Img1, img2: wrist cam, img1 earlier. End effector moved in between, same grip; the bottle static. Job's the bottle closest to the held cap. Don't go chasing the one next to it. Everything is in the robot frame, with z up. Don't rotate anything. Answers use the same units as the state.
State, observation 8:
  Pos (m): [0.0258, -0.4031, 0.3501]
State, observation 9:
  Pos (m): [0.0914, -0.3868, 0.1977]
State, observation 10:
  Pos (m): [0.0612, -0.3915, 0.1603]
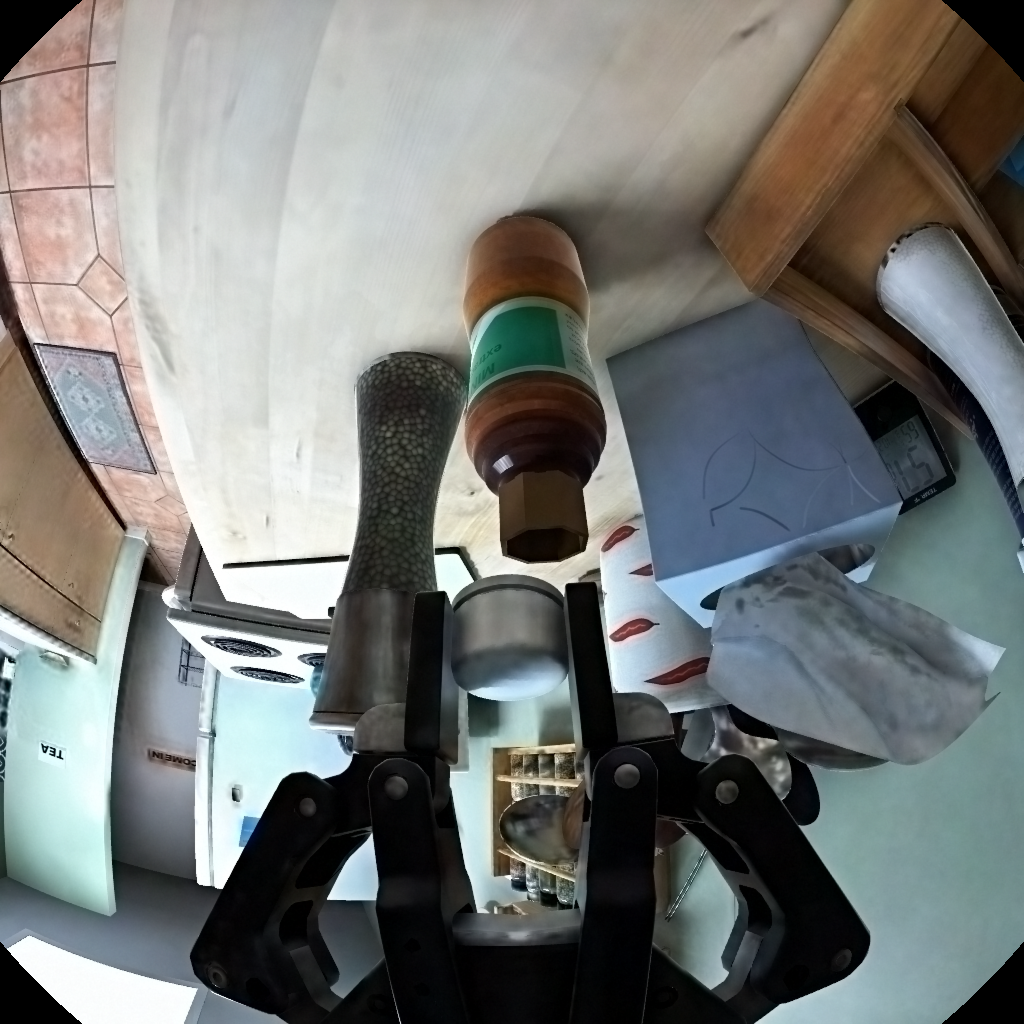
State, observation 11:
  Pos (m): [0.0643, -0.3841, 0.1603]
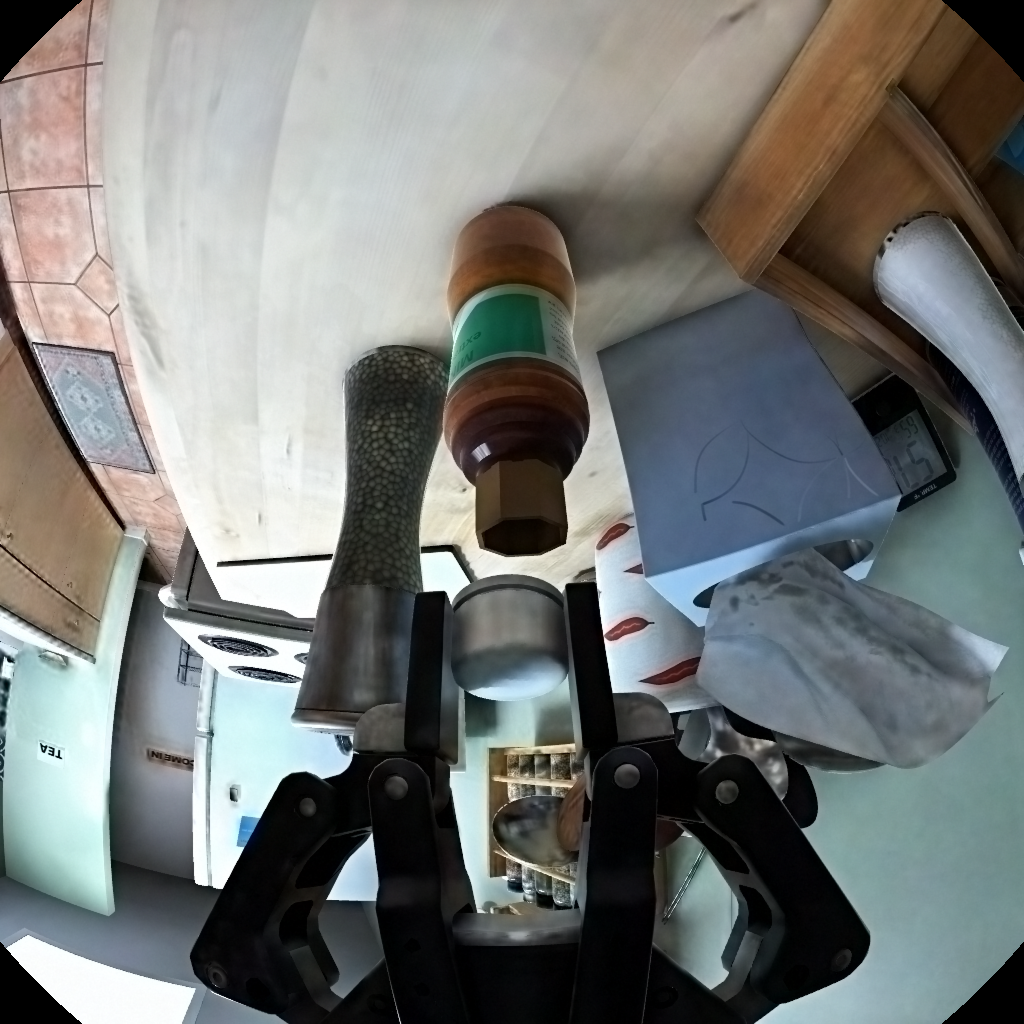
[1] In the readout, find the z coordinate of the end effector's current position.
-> 0.1603
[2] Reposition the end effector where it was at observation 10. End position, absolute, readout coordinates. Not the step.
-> [0.0612, -0.3915, 0.1603]
